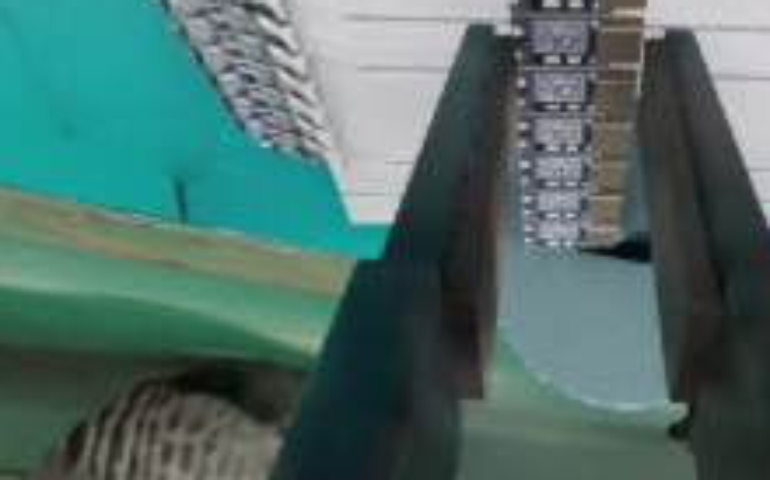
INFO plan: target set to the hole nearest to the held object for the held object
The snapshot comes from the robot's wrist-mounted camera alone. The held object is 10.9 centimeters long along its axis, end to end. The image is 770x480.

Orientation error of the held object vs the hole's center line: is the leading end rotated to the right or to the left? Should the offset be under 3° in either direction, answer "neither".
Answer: Right

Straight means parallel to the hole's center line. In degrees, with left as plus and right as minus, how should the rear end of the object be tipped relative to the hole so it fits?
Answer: -5°

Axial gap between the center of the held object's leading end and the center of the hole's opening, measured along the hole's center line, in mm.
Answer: Hard to tell from nearly end-on: about 0 to 11 mm. A look from the side would settle it.
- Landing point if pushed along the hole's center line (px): (569, 245)
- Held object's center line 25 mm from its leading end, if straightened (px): (583, 238)
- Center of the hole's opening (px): (628, 246)
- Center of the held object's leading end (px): (570, 245)
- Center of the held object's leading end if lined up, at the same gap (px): (629, 246)

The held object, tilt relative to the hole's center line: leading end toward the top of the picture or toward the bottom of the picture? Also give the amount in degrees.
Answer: 27° down

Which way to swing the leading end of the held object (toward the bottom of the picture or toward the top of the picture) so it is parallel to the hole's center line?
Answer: Up
